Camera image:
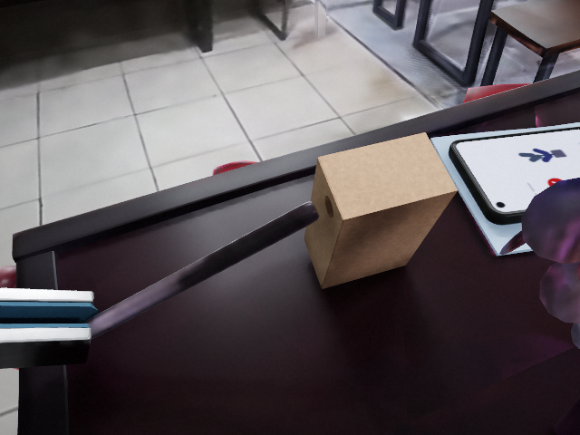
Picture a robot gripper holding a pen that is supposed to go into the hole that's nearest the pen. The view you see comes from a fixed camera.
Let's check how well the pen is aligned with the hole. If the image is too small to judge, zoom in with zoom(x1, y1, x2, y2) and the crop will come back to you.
zoom(250, 160, 370, 280)
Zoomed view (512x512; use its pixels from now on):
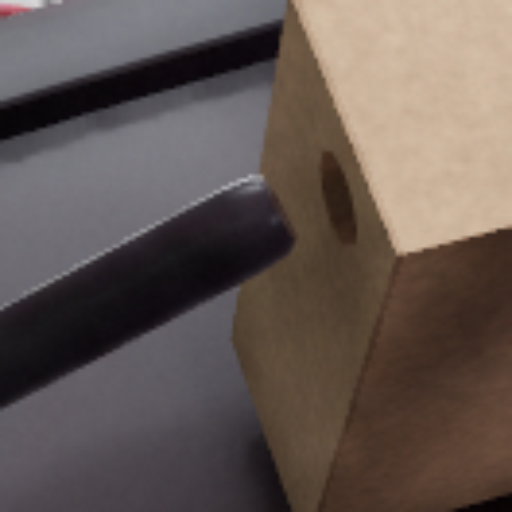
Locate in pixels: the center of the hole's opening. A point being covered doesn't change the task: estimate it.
[338, 200]
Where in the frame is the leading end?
[280, 209]
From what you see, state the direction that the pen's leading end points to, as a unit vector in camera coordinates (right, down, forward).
[0.87, -0.46, -0.16]
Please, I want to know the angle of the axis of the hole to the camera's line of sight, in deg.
75
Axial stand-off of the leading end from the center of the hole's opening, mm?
6 mm
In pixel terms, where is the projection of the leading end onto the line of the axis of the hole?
[280, 214]
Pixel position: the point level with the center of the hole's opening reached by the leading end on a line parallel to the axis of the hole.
[338, 195]
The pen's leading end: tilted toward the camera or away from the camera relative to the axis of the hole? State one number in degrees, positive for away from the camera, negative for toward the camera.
-20
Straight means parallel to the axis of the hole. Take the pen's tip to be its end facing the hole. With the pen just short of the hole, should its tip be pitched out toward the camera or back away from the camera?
Back away from the camera
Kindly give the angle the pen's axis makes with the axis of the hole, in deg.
24
